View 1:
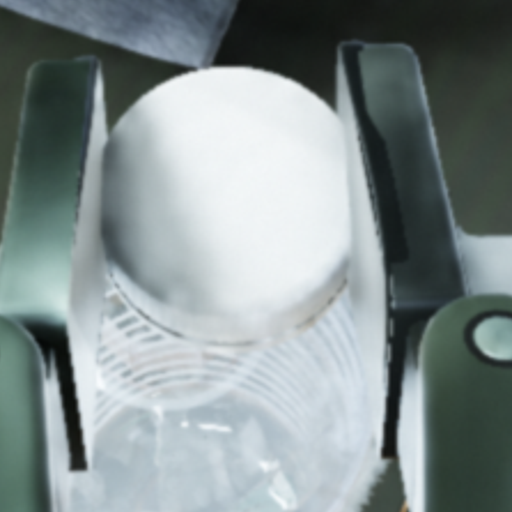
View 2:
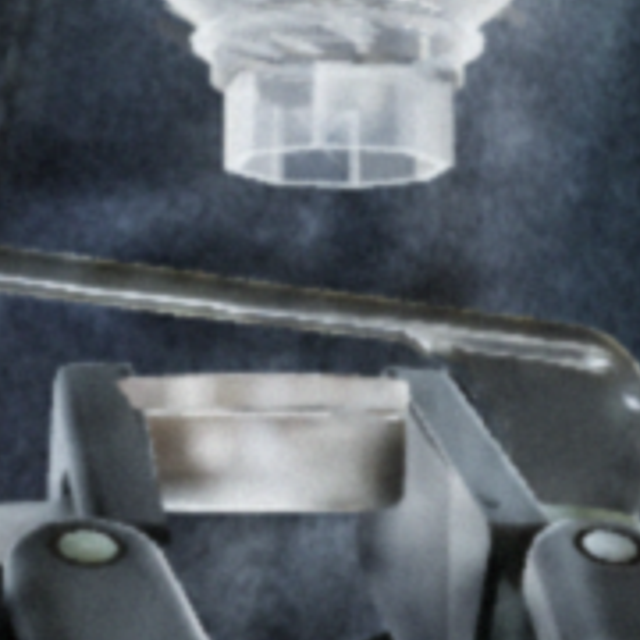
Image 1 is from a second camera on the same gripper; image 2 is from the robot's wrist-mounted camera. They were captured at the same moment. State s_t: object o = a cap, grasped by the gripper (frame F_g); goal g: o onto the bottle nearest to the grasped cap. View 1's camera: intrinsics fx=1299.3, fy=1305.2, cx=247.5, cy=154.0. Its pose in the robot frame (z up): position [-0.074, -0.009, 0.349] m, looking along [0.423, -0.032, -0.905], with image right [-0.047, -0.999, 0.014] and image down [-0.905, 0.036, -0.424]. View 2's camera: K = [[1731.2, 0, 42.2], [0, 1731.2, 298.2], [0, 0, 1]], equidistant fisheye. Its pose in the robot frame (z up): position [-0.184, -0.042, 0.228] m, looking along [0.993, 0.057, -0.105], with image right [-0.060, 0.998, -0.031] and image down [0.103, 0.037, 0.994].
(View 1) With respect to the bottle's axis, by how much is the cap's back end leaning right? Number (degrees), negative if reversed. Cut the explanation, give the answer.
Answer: -1
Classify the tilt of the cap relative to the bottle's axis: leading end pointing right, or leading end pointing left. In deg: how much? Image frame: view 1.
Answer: right, 1 degree
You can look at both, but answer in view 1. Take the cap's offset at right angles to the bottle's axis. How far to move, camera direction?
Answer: 4.0 mm away from the camera.
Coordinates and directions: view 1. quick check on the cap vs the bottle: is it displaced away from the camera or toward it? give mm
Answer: toward the camera, 4.0 mm
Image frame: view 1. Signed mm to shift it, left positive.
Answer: 8.1 mm
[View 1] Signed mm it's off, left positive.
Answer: -8.1 mm
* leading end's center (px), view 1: [231, 227]
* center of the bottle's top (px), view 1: [163, 268]
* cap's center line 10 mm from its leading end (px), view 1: [229, 190]
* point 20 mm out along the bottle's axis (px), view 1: [155, 205]
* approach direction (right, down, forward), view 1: [-0.01, 0.42, 0.91]
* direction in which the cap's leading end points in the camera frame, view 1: [0.01, 0.42, 0.91]
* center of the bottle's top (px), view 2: [337, 167]
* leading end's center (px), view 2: [259, 383]
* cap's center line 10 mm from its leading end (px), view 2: [259, 488]
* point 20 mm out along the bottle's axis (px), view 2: [335, 367]
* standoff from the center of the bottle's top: 21.9 mm
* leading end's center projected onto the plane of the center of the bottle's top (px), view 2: [263, 156]
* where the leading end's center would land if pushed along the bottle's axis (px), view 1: [230, 293]
